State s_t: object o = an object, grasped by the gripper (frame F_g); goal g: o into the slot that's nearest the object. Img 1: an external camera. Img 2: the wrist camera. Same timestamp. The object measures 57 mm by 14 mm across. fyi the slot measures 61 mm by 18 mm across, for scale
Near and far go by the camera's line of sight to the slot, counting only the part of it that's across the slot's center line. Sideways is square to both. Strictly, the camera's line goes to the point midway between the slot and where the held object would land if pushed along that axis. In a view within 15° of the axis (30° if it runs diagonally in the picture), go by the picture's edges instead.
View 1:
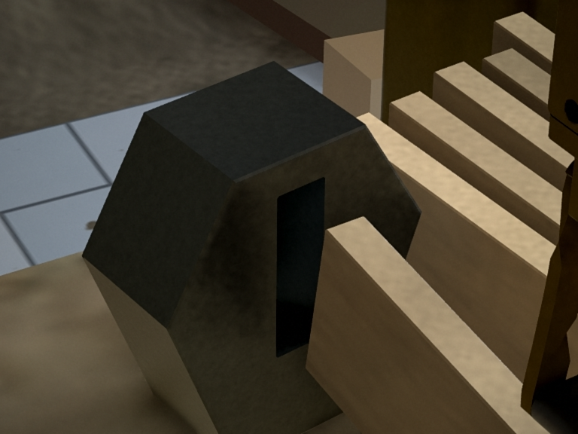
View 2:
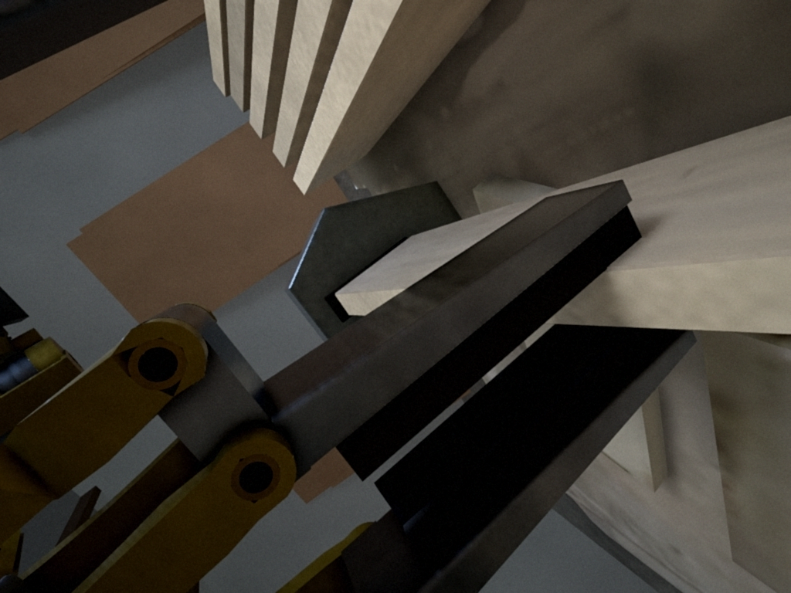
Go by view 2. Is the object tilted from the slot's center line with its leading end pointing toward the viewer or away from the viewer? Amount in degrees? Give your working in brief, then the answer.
If it were straight, the object would be seen about 16° from end-on
It's seen about 25° from end-on
Its back end leans 25 - 16 = 9° away from the viewer, so its leading end points toward the viewer
=> 9 degrees toward
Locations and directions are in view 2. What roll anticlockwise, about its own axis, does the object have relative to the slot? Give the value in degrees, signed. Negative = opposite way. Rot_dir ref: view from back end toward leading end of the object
-1
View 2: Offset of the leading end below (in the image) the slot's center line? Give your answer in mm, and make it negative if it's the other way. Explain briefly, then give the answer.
Leading end at (381, 274), slot at (375, 278)
Gap along the axis ≈ 14.4 mm
Pushed straight in, it lands at (375, 275)
Its miss has a component of 3.0 px toward the top of the picture
Scale that way ≈ 1.73 px/mm
Offset = 3.0 / 1.73 = 1.7 mm
=> -1.7
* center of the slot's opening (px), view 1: (300, 269)
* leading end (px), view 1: (333, 293)
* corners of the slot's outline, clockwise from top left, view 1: (277, 197), (325, 176), (321, 336), (275, 358)
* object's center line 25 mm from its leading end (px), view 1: (380, 345)
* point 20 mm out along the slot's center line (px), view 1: (341, 301)
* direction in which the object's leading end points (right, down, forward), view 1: [-0.54, -0.59, 0.60]
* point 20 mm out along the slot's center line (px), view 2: (384, 276)
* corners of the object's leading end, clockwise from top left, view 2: (334, 294), (412, 235), (424, 256), (349, 315)
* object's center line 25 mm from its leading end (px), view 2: (402, 270)
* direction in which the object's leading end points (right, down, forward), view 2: [-0.44, 0.02, 0.90]
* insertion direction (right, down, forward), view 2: [-0.30, 0.01, 0.95]
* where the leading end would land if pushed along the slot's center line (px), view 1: (303, 270)
